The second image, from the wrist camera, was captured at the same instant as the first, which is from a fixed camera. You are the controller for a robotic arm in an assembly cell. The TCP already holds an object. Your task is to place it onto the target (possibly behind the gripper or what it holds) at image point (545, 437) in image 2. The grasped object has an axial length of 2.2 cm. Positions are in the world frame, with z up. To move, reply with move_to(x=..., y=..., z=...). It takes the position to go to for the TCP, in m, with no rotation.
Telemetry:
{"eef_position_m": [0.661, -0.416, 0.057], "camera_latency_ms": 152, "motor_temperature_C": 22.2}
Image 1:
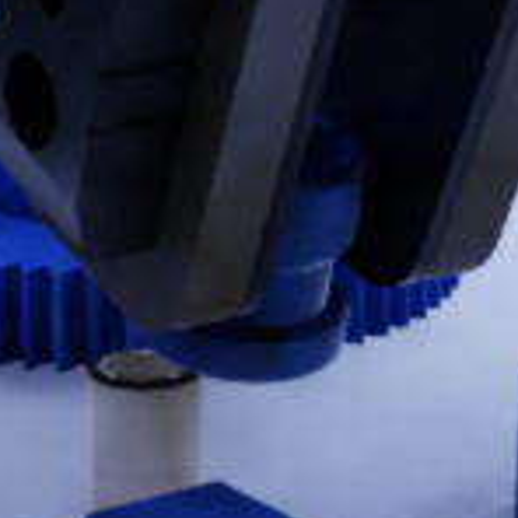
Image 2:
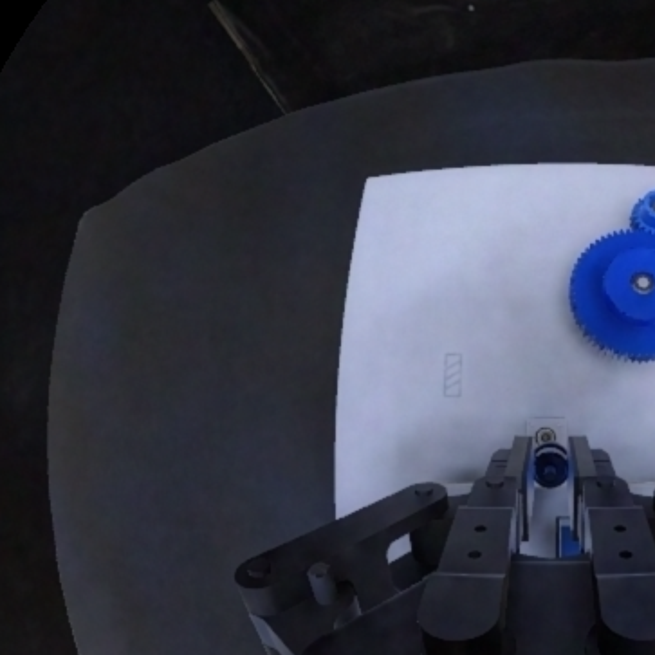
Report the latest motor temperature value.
22.2 C
